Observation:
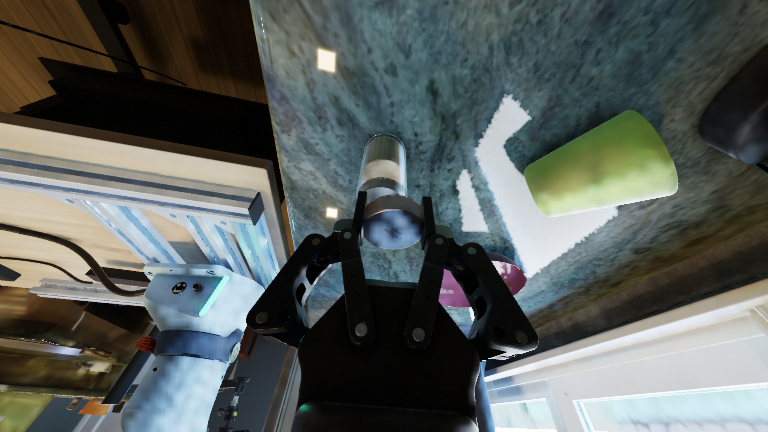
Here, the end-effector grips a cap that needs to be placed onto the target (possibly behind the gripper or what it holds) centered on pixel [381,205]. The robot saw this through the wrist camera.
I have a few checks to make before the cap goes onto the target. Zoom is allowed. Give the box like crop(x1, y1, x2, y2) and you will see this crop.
crop(320, 140, 450, 270)
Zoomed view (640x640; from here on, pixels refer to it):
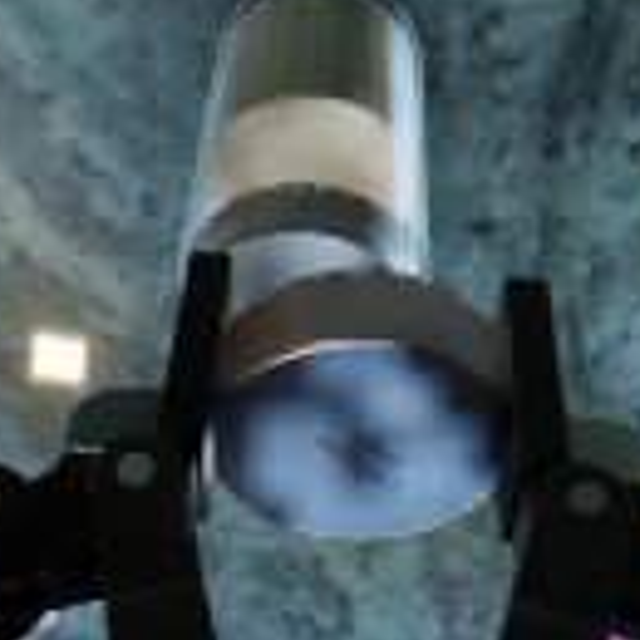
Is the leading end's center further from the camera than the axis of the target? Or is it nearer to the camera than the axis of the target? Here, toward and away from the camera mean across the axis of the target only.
nearer
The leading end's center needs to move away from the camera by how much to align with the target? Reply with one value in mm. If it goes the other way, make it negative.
+7
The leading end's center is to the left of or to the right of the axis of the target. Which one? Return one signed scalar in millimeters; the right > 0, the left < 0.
+10
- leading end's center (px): (358, 378)
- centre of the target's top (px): (300, 320)
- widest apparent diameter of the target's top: 239 px
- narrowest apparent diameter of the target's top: 170 px
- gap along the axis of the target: 19 mm
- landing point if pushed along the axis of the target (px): (361, 295)
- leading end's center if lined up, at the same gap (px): (294, 403)
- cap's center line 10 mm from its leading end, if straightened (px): (357, 428)
